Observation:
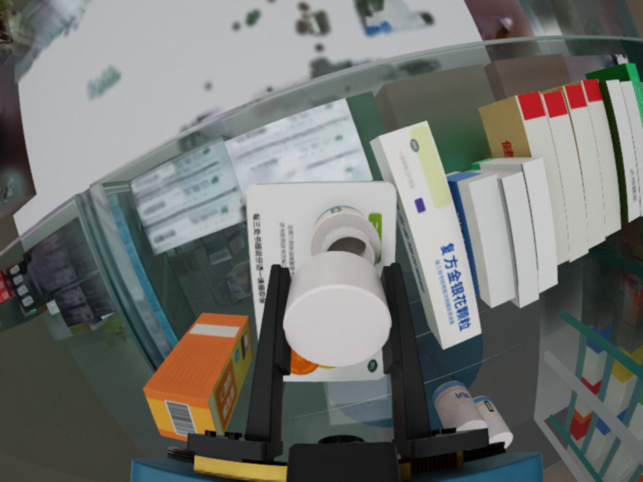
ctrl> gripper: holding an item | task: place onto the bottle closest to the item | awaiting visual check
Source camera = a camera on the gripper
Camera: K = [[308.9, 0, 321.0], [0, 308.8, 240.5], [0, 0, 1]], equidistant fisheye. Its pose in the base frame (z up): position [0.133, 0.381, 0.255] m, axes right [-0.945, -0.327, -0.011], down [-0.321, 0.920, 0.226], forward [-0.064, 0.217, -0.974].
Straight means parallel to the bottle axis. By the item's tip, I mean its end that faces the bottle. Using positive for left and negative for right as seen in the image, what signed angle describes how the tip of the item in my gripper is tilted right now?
-2°
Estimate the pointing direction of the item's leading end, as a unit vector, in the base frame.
[0.06, -0.19, -0.98]
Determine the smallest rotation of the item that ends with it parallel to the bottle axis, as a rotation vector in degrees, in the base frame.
[11, 3, 0]
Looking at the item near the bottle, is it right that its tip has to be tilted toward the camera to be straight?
No
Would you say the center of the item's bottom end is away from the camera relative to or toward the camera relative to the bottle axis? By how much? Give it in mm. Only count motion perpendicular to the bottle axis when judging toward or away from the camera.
7 mm away
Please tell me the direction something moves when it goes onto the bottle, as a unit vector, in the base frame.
[0.00, 0.00, -1.00]
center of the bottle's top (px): (348, 259)
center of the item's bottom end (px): (336, 291)
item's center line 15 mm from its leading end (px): (336, 312)
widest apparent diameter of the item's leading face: 91 px
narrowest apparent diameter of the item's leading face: 76 px
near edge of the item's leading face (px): (328, 251)
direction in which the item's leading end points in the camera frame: [0.02, -0.41, 0.91]
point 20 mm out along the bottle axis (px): (352, 273)
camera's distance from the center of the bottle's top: 15.3 cm
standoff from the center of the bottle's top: 21 mm
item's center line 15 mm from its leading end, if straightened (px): (337, 306)
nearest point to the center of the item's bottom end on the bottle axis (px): (352, 273)
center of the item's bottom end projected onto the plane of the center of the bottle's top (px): (334, 276)
